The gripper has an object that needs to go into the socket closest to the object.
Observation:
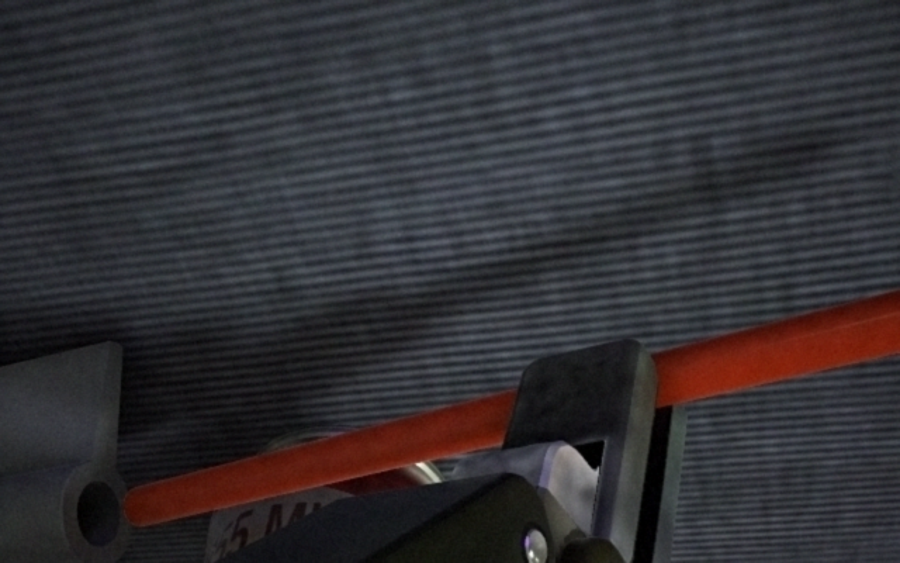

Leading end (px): (138,506)
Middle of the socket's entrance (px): (99,513)
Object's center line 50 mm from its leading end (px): (316,463)
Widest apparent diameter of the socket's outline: 67 px
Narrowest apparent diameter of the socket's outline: 43 px
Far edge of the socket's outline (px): (119,510)
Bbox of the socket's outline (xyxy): [77, 480, 120, 547]
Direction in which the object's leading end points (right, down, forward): [-0.83, 0.28, 0.48]
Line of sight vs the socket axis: 52°
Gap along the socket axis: 8.5 mm
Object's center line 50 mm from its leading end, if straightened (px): (348,469)
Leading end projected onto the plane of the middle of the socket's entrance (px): (105,512)
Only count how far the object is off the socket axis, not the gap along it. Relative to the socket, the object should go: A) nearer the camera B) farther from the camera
A
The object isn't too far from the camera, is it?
Yes, it is.
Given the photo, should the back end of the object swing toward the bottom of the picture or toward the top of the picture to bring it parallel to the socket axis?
Down
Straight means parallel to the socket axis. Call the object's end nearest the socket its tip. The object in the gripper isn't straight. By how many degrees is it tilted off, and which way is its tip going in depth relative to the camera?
13°, tip away from the camera
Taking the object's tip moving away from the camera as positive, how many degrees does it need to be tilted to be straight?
-13°
